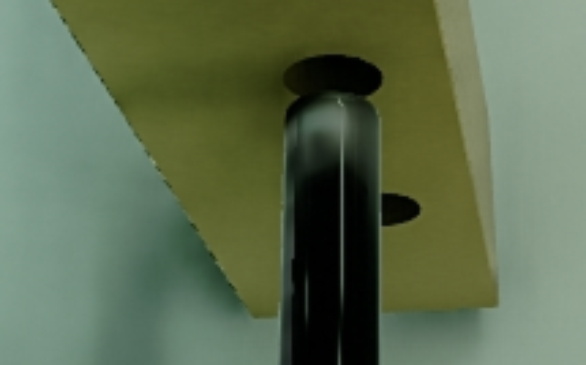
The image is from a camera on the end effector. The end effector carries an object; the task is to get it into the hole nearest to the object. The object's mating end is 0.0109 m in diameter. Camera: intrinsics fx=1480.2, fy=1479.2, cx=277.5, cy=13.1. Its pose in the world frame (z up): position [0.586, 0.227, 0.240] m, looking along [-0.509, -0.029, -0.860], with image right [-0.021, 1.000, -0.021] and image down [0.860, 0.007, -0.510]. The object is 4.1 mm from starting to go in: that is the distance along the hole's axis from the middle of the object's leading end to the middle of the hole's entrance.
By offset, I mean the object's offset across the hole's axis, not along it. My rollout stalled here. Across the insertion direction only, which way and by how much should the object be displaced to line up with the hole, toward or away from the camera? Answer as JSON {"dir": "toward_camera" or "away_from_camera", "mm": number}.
{"dir": "away_from_camera", "mm": 1.8}
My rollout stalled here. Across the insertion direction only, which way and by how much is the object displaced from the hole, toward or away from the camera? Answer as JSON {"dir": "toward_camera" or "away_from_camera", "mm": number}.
{"dir": "toward_camera", "mm": 1.8}
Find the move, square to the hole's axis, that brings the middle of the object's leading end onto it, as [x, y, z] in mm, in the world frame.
[0.0, 0.0, -1.8]
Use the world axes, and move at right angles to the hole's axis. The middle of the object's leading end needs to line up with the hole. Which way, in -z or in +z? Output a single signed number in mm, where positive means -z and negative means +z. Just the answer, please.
1.8
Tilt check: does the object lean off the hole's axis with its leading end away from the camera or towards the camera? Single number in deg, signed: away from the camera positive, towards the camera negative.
-5
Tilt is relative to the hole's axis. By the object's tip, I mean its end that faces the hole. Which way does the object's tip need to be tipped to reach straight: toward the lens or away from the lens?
Away from the lens, by 5°.
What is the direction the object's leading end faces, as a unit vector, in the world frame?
[-1.00, 0.01, 0.09]
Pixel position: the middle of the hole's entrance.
[332, 79]
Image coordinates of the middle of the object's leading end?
[332, 103]
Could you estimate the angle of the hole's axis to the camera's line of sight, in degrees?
62°
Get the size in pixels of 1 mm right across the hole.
8.5
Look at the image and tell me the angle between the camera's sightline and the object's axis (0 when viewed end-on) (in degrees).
68°
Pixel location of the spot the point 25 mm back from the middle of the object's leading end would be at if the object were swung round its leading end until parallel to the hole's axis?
[332, 312]
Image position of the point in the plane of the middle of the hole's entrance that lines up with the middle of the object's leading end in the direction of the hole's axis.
[332, 72]
